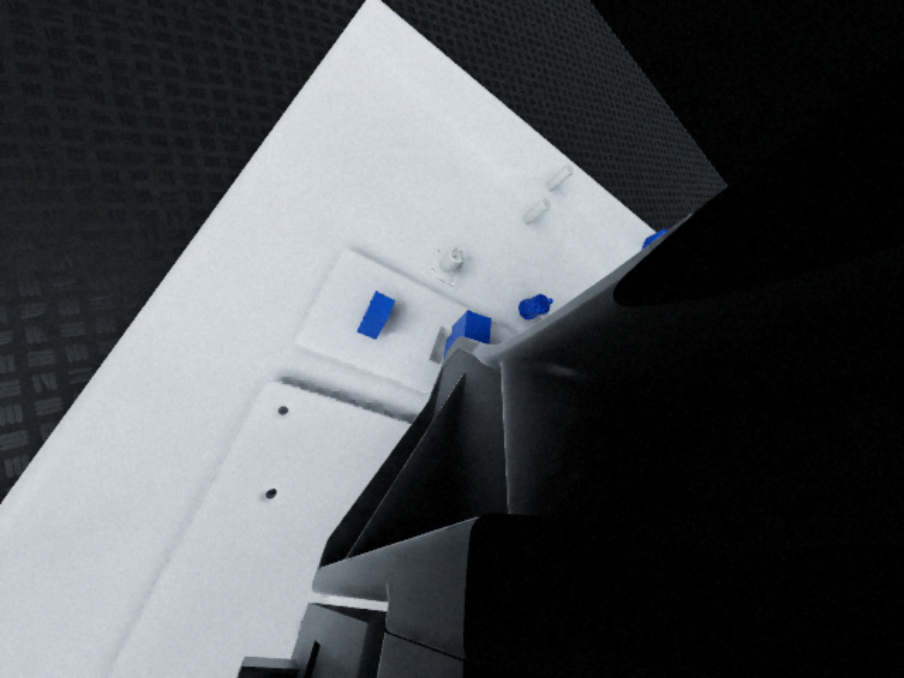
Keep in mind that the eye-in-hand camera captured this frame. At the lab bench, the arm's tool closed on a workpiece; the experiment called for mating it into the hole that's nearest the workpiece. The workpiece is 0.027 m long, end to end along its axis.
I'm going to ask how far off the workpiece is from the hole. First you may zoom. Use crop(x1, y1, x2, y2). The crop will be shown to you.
crop(370, 300, 520, 450)
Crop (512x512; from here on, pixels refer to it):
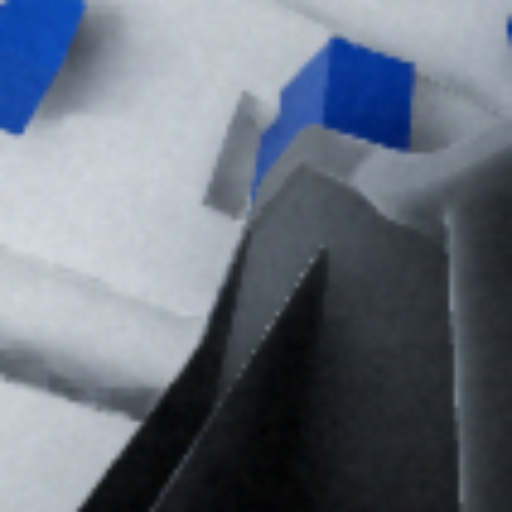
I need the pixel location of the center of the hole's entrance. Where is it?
(253, 158)
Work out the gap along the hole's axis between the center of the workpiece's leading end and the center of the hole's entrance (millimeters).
4.9 mm
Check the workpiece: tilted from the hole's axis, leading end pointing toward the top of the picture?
No
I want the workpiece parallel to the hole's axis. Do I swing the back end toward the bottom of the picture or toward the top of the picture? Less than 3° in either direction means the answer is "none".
Down
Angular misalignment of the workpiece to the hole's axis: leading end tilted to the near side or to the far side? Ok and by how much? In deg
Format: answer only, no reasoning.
Near side, 4°
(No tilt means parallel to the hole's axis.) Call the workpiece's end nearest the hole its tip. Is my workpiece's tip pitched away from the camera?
No.
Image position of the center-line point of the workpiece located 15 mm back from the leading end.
(324, 157)
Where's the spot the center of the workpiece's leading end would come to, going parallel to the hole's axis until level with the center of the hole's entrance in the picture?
(266, 196)
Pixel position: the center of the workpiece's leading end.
(279, 193)
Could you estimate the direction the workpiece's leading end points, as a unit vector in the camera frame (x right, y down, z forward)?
[-0.39, 0.37, 0.84]
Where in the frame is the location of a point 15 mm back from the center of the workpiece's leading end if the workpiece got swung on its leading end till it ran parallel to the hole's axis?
(326, 183)
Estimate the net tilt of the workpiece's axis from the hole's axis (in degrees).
13°
